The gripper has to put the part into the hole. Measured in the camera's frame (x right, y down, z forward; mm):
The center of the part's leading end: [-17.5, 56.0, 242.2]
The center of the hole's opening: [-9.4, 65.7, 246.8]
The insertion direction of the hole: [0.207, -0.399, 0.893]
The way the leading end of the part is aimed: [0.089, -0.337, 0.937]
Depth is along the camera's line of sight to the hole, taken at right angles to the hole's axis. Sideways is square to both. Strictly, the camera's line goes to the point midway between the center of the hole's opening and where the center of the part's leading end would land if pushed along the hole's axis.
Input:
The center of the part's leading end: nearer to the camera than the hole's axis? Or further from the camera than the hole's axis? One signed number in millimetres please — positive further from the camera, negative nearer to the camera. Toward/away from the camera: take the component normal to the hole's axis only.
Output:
-7.5

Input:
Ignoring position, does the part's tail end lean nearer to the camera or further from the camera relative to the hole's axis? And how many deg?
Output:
6° nearer

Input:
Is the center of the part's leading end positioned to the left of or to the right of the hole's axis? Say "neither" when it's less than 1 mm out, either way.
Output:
left

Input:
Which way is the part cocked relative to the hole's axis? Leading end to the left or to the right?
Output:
left
